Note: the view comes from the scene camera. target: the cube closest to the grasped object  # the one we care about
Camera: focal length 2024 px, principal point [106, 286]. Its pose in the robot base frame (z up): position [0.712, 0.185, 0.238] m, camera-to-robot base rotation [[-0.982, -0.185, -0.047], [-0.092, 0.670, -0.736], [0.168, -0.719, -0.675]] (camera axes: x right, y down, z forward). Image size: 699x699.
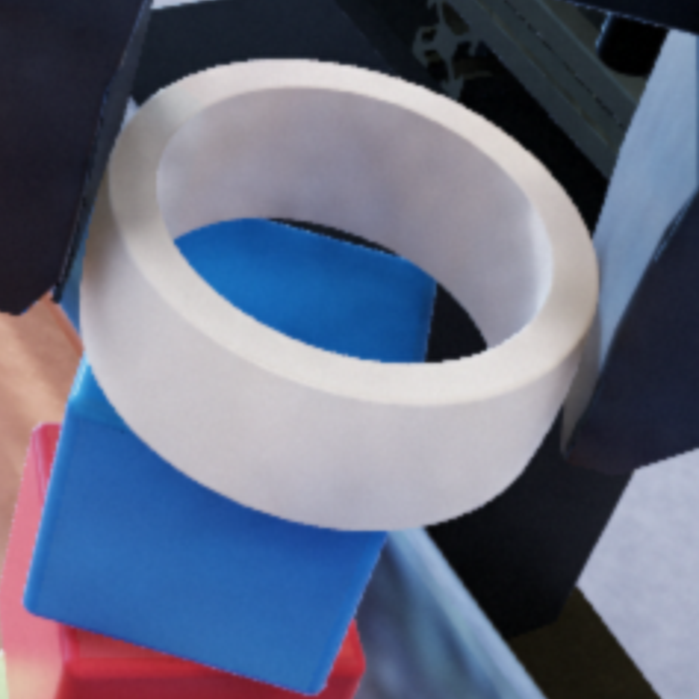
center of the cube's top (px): [265, 327]
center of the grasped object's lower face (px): [312, 347]
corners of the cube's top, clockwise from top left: [141, 177], [443, 261], [406, 500], [64, 402]
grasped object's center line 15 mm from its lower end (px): [355, 213]
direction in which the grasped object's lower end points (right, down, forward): [-0.16, 0.73, 0.66]
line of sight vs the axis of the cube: 48 degrees
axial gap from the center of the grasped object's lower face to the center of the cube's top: 2.7 mm
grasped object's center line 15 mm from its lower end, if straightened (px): [356, 215]
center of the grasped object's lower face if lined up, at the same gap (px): [272, 305]
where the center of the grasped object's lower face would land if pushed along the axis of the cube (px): [304, 369]

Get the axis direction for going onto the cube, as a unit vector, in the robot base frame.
[0.00, 0.00, -1.00]

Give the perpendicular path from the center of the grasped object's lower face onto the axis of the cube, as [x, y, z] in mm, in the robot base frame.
[3.6, -4.2, 0.0]

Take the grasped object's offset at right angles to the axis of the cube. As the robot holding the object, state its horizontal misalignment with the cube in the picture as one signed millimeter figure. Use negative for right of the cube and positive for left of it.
-4.3 mm

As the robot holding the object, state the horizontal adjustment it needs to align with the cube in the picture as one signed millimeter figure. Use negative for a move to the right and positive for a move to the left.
+4.3 mm

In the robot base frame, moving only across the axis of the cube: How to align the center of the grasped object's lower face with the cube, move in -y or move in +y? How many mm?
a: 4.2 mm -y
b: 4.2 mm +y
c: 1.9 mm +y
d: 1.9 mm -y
a

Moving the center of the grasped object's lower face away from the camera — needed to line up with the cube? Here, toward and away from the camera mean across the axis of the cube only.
yes

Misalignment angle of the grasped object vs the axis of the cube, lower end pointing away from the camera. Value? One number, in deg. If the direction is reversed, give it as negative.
-1
